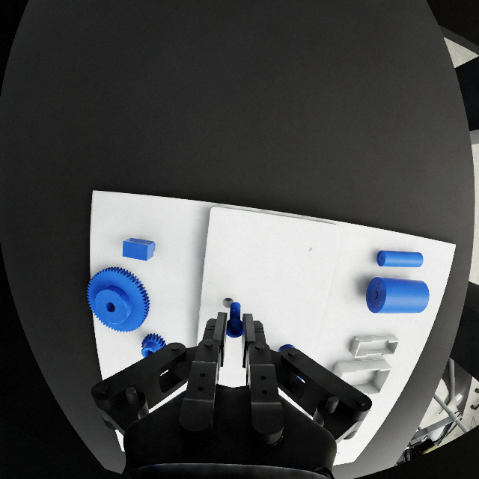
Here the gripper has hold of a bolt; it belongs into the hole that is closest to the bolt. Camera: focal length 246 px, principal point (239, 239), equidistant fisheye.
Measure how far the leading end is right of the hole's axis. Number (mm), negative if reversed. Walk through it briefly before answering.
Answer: Leading end at (235, 305), hole at (228, 302)
Gap along the axis ≈ 4.7 mm
Pushed straight in, it lands at (235, 303)
Its miss has a component of 7.4 px right
Scale that way ≈ 1.23 px/mm
Offset = 7.4 / 1.23 = 6.0 mm
Answer: +6.0
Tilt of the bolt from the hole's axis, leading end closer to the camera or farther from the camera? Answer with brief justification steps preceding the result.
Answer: If it were straight, the bolt would be seen about 25° from end-on
It's seen about 43° from end-on
Its tail end leans 43 - 25 = 18° farther from the camera, so its leading end points closer to the camera
Answer: closer
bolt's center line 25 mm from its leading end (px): (234, 329)
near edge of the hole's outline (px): (228, 297)
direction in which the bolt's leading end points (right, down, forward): [0.02, -0.47, 0.88]
